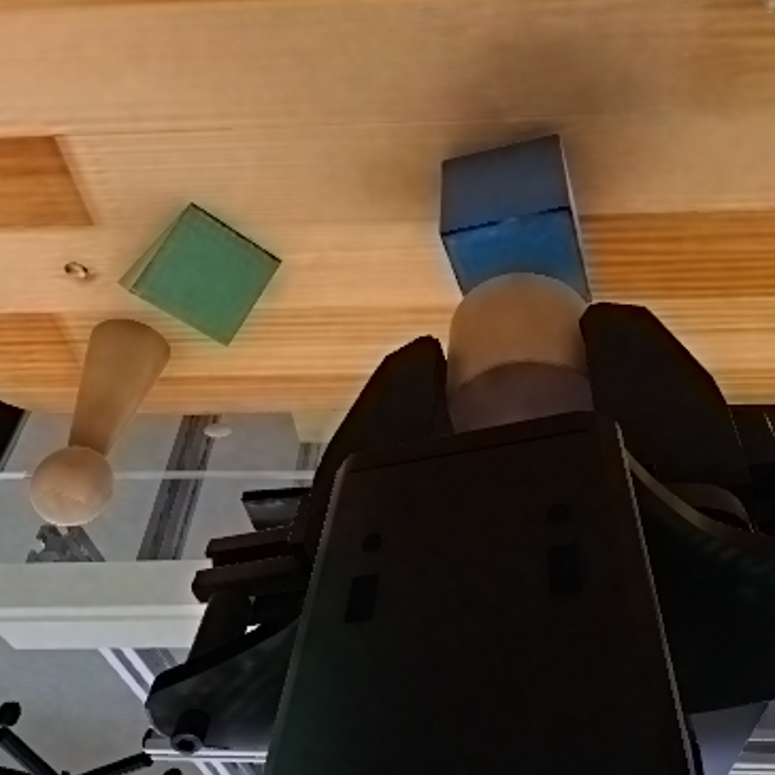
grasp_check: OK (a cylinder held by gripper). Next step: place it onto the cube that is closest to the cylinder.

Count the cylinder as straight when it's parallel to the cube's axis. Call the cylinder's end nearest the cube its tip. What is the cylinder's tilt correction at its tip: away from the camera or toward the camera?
The tip needs 14° toward the camera.

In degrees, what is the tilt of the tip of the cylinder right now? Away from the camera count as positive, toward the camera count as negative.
+14°

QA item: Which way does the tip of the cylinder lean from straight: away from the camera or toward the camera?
The tip leans 14° away from the camera.

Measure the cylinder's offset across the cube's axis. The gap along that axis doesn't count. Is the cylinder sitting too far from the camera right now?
No

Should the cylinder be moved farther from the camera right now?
Yes
